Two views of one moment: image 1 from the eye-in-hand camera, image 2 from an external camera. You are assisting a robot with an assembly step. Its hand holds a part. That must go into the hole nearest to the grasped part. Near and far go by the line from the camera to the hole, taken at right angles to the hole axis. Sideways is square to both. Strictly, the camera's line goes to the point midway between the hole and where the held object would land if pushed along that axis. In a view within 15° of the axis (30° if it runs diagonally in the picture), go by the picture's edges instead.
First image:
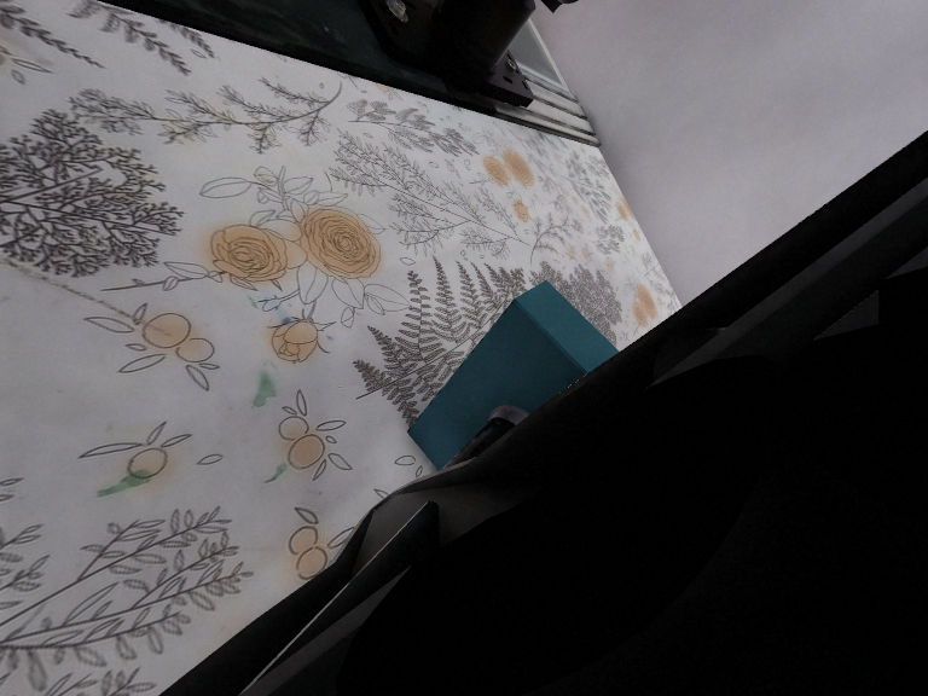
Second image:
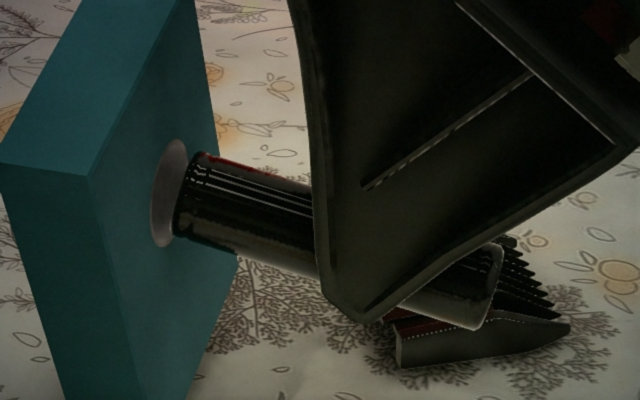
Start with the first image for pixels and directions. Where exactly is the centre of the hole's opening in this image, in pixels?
(517, 436)

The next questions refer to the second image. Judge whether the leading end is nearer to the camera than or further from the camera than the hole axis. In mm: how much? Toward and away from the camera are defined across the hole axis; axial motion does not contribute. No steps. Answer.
Nearer, 1.8 mm

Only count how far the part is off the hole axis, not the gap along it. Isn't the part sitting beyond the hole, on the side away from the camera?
No

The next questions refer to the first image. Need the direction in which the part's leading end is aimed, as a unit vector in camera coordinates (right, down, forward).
[0.68, -0.55, 0.48]

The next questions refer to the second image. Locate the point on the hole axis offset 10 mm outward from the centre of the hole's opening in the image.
(215, 200)

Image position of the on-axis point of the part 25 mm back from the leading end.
(297, 228)

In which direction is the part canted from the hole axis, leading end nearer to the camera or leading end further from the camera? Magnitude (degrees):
Nearer, 13°

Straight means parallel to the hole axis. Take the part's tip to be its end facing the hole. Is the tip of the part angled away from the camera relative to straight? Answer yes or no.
no

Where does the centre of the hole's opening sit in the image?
(169, 193)

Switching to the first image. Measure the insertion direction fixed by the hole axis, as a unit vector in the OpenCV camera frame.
[0.61, -0.39, 0.69]

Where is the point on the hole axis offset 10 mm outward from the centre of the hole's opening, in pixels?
(501, 455)

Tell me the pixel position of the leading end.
(514, 438)

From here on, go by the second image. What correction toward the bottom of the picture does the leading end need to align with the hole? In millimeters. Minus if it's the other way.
0.7

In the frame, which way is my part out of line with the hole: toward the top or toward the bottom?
top

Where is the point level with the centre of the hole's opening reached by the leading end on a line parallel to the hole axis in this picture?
(167, 189)

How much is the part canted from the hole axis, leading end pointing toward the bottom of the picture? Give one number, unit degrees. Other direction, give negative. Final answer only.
-9

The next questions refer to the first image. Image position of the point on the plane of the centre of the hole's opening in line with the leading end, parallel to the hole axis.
(519, 432)

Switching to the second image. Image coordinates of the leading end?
(182, 191)

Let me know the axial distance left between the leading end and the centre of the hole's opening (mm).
3.2 mm

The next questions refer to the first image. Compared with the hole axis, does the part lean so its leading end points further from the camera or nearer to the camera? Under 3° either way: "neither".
Nearer
